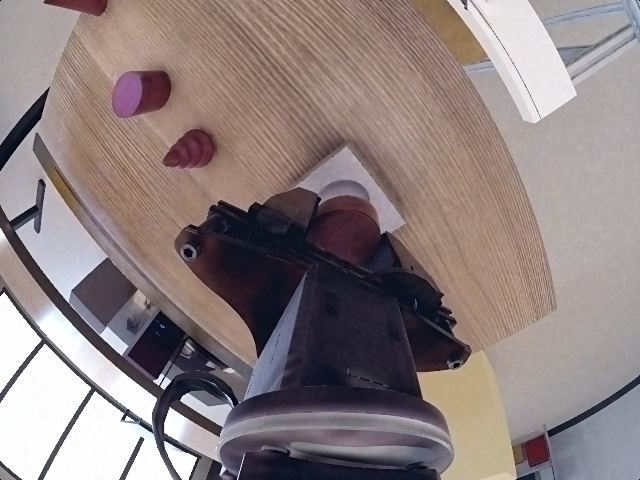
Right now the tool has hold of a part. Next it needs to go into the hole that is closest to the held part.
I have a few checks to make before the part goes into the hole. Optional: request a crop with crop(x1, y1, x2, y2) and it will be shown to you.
crop(270, 120, 440, 290)
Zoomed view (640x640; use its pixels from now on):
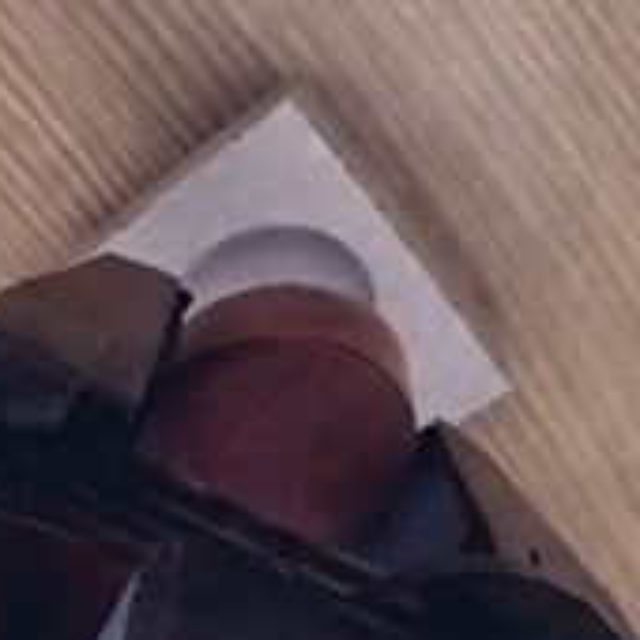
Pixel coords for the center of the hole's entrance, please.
[268, 321]
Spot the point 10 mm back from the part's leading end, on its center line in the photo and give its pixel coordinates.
[264, 440]
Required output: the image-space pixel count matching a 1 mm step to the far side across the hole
4.8
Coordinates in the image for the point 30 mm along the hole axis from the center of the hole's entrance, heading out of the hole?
[252, 392]
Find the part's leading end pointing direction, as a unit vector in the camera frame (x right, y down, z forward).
[0.13, -0.51, 0.85]
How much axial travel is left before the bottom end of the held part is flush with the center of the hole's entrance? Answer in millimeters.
55.0 mm
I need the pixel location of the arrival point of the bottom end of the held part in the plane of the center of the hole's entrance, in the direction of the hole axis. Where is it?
[294, 267]
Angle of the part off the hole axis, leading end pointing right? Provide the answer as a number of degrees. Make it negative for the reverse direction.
-1
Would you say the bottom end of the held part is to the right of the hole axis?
yes
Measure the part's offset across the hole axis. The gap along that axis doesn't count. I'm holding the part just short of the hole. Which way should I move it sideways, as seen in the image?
Left.
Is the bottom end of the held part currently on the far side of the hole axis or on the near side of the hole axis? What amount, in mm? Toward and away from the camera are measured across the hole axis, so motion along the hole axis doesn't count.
near side, 11.8 mm
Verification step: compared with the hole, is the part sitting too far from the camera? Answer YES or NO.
NO
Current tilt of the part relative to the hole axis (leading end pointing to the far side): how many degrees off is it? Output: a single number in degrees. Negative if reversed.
0
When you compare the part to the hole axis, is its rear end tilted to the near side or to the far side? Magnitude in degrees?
0 deg
